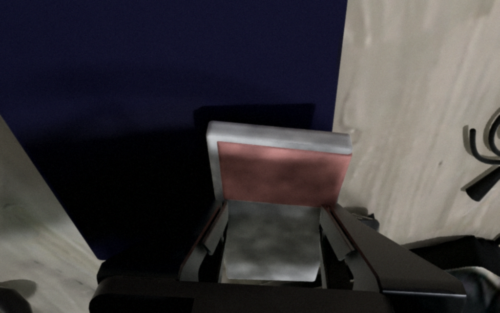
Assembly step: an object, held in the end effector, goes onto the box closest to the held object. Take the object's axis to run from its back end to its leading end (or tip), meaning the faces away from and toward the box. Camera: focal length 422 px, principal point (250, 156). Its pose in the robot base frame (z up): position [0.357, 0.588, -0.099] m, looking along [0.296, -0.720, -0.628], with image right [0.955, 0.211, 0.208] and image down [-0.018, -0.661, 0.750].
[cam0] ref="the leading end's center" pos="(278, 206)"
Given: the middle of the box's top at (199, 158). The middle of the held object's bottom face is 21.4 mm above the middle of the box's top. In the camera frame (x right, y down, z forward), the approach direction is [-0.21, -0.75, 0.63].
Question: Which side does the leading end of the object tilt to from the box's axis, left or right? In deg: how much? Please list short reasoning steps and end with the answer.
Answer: Leading end at (278, 206)
10 mm back along its center line: (277, 225)
If it were straight, that would be at (284, 226)
The difference has a component of 6.3 px left
At about 2.39 px/mm, that's 6.3 / 2.39 = 2.6 mm
Its back end leans asin(2.6 / 10) = 15° that way, so its leading end points right
Final answer: right, 15°
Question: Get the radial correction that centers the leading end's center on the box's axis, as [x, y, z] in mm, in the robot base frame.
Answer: [-32.6, 8.0, 0.0]
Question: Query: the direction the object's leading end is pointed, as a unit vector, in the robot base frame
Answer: [0.28, -0.02, -0.96]
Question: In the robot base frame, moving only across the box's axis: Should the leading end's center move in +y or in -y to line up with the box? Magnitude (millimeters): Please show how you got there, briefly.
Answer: Move right ≈ -28.1 mm, along [0.94, 0.33, 0.00]
Move away from the camera ≈ -18.4 mm, along [0.33, -0.94, 0.00]
y: -28.1 × 0.33 + -18.4 × -0.94 = 8.0 mm
Final answer: +y, 8.0 mm
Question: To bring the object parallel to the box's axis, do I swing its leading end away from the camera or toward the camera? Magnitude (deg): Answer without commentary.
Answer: toward, 7°
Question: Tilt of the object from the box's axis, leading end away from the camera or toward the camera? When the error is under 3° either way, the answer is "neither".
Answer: away
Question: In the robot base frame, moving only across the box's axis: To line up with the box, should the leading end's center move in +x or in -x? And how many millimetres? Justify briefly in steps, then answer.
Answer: Move right ≈ -28.1 mm, along [0.94, 0.33, 0.00]
Move away from the camera ≈ -18.4 mm, along [0.33, -0.94, 0.00]
x: -28.1 × 0.94 + -18.4 × 0.33 = -32.5 mm
Final answer: -x, 32.5 mm
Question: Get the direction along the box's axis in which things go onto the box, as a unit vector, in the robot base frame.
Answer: [0.00, 0.00, -1.00]
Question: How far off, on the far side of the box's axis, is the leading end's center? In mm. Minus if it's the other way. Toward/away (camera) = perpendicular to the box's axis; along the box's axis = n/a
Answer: 18.4
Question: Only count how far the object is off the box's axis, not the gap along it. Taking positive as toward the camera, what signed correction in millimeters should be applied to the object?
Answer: +18.4 mm
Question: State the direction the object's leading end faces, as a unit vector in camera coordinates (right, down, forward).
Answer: [0.07, -0.71, 0.70]
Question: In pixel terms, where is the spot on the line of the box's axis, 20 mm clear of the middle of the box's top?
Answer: (206, 196)
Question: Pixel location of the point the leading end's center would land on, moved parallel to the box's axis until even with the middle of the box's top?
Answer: (266, 168)
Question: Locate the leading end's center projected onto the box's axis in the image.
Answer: (206, 199)
